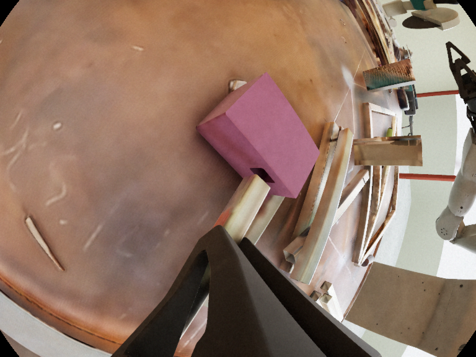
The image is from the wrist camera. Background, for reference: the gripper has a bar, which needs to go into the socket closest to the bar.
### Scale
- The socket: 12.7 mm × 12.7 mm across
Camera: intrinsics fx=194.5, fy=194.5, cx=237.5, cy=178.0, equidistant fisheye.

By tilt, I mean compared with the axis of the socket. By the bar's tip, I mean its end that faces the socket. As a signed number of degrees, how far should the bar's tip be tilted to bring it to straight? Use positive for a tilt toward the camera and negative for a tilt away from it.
+7°
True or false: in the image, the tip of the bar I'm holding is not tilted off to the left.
False
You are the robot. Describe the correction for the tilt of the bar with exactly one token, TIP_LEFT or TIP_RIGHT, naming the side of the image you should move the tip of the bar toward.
TIP_RIGHT
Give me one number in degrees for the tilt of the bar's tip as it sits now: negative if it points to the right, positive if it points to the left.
+4°
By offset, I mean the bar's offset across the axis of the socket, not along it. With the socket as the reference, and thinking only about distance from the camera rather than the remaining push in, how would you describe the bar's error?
Closer to the camera than the target
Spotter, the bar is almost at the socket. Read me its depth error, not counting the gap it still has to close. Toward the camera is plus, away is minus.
+3 mm
